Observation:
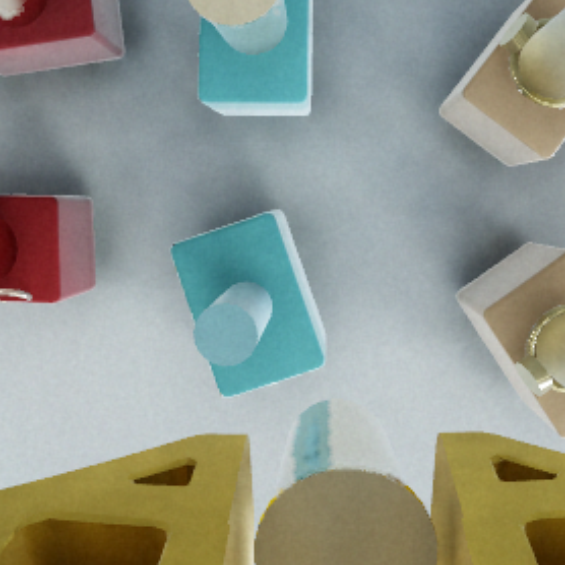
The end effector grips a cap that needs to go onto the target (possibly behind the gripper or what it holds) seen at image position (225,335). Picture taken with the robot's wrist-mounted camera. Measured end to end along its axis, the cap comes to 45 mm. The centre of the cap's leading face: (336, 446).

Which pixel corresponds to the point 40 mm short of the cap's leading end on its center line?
(344, 537)

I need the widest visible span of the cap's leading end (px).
101 px

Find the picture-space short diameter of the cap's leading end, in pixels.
94 px

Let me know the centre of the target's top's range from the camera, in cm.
14.1 cm

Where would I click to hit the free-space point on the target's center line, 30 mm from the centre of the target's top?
(198, 370)

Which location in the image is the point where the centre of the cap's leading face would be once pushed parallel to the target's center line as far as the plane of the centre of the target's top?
(335, 414)

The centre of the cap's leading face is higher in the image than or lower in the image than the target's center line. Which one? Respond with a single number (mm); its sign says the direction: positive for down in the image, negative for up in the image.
+11.7

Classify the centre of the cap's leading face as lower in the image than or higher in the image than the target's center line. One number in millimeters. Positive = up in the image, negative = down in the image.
-11.7

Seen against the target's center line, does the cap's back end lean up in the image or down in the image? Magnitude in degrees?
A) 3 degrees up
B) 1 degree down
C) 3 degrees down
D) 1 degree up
A

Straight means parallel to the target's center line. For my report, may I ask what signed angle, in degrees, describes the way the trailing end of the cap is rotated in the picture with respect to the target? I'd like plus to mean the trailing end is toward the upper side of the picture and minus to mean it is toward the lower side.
+3°

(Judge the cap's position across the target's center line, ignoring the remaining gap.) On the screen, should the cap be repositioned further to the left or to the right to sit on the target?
It should be repositioned further to the left.

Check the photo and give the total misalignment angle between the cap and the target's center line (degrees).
3 degrees
